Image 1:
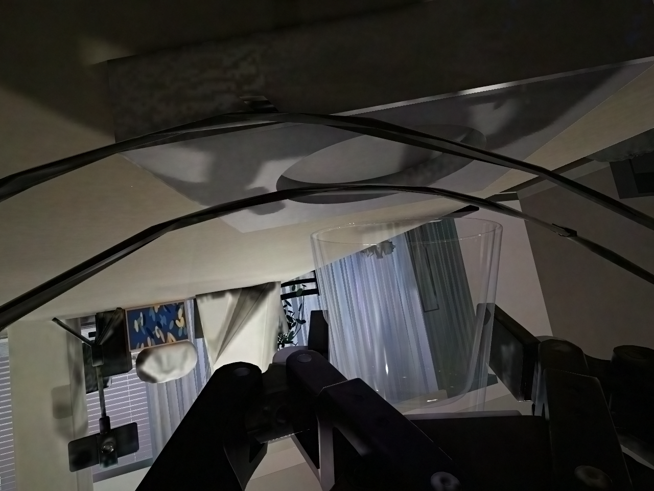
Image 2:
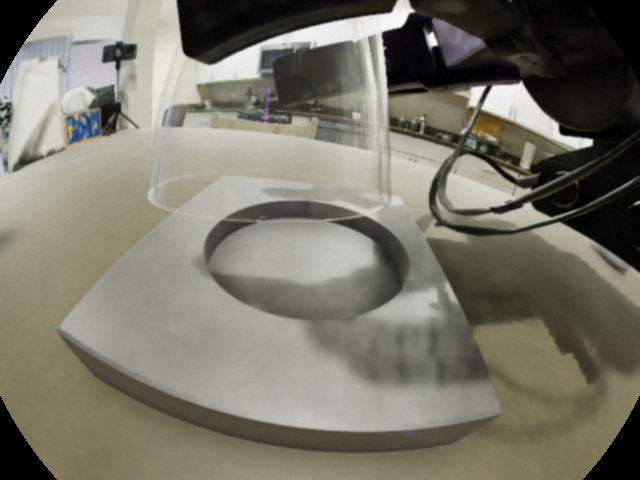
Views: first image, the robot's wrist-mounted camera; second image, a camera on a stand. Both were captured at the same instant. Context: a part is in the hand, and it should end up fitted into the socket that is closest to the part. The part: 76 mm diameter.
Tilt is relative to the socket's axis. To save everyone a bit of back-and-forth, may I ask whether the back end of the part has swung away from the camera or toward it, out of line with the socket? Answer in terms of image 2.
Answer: Away

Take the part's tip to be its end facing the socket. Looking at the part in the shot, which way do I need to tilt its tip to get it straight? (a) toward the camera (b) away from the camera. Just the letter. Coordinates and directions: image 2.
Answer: b

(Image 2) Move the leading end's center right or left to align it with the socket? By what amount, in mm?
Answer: 15.1 mm right

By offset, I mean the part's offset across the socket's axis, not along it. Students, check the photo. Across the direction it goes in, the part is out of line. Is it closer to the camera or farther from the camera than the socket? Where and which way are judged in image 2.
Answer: Closer

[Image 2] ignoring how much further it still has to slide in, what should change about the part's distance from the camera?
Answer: make it farther
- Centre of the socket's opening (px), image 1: (377, 173)
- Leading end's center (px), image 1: (401, 233)
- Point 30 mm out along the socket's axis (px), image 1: (393, 250)
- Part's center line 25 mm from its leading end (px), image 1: (404, 294)
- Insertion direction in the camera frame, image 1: [-0.17, -0.98, 0.14]
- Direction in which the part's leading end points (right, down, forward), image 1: [-0.03, -0.99, 0.11]
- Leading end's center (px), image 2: (268, 184)
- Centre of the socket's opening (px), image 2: (308, 240)
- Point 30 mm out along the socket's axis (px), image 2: (317, 162)
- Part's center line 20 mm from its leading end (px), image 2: (272, 122)
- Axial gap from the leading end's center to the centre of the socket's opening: 22.5 mm
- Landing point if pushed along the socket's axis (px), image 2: (267, 244)
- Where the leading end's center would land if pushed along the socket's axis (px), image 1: (390, 181)

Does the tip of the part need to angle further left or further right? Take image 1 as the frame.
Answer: Further left

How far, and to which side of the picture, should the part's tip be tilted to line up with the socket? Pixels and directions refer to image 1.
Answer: 9° to the left

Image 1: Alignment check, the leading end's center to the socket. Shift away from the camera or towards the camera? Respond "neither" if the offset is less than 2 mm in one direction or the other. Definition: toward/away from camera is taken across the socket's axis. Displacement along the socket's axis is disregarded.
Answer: Towards

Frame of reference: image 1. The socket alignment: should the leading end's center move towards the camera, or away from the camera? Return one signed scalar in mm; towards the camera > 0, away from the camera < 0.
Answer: +15.3
